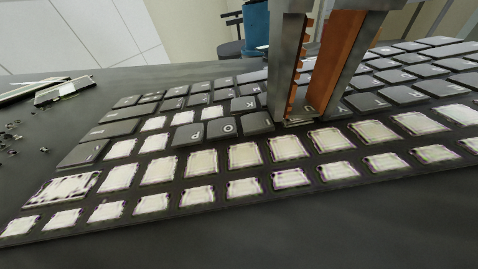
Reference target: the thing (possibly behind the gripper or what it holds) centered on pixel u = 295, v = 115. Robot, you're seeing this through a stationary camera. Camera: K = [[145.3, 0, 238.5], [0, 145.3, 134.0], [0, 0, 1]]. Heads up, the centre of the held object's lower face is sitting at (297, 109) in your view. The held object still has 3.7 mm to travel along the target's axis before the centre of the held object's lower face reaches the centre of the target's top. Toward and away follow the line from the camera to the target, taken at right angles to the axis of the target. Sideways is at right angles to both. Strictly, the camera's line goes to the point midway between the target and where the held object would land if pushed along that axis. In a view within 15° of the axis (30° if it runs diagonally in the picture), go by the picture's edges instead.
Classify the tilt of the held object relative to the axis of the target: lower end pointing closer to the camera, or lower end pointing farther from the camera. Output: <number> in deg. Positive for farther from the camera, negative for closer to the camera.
-5

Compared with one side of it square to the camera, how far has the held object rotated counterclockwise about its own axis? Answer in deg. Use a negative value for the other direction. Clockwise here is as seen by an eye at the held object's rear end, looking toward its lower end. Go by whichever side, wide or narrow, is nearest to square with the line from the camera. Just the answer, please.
28
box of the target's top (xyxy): [277, 106, 314, 125]
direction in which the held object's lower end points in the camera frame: [0.02, 0.75, 0.66]
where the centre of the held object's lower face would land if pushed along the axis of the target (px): (296, 115)
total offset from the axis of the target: 0.1 cm
